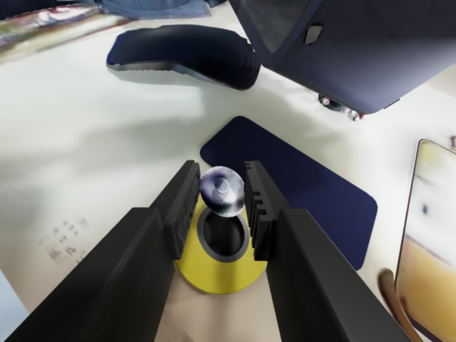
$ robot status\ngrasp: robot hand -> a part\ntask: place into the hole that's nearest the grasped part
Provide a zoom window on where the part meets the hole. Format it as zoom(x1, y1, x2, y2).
zoom(160, 130, 310, 280)
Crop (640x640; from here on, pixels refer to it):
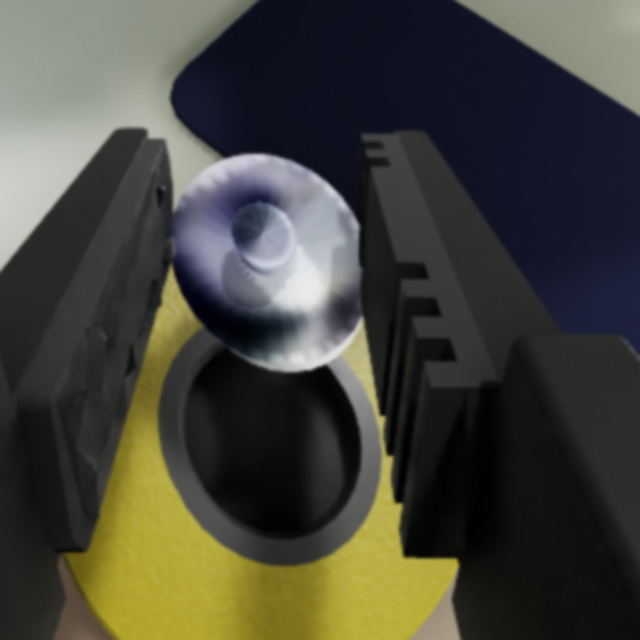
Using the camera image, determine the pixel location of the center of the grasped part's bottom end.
(275, 272)
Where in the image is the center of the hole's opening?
(270, 428)
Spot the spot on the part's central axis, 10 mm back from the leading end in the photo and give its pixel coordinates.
(273, 257)
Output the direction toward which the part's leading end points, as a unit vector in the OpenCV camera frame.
[0.00, 0.32, 0.95]
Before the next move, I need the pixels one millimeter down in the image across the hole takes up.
7.2
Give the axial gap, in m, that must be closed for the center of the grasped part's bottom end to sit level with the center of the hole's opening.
Unclear from nearly end-on: about 0.0220 to 0.0330 m. A side view would settle it.
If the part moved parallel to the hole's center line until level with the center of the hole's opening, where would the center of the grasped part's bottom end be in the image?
(265, 316)
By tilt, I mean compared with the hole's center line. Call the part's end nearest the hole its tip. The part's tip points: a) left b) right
b
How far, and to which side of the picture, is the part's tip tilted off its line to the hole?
5° to the right
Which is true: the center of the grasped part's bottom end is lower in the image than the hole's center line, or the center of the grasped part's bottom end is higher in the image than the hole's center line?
higher
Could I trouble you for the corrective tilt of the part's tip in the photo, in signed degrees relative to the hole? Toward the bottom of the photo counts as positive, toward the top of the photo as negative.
+7°
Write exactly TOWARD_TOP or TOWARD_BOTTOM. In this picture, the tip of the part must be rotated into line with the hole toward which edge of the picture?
TOWARD_BOTTOM
